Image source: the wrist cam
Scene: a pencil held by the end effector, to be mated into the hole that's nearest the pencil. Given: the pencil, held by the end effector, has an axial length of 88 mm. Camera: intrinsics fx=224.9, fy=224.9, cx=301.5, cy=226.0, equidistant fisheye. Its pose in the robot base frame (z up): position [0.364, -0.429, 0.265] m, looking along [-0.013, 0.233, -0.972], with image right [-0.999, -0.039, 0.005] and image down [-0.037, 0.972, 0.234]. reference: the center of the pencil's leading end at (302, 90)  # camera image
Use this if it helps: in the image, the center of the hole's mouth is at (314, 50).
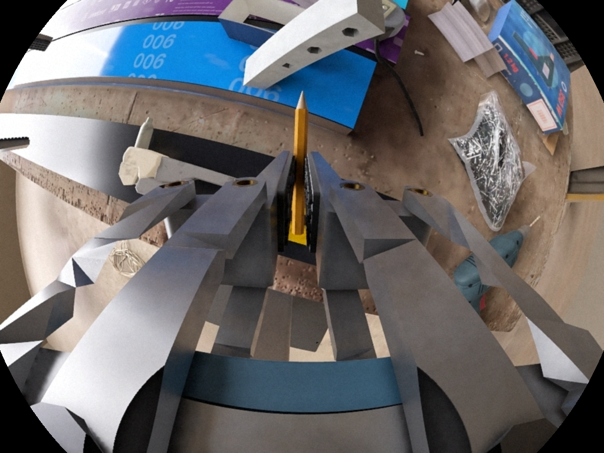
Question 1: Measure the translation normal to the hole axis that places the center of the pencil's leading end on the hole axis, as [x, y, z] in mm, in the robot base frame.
[-5.9, 0.1, -9.5]
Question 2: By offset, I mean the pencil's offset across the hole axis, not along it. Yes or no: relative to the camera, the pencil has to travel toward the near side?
No
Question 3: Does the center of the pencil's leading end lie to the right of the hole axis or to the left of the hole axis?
left
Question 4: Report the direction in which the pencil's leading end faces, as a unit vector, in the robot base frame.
[0.00, -1.00, 0.09]
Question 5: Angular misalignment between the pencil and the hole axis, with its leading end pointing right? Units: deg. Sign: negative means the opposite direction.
-1.1
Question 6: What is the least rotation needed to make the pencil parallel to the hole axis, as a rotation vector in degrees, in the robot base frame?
[5, 0, -1]
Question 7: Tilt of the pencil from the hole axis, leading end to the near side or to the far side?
near side
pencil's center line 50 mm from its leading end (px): (299, 172)
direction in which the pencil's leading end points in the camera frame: [0.03, -0.95, -0.32]
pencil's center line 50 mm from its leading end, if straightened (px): (297, 173)
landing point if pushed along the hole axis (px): (305, 42)
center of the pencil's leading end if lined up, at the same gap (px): (312, 96)
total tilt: 5.1°
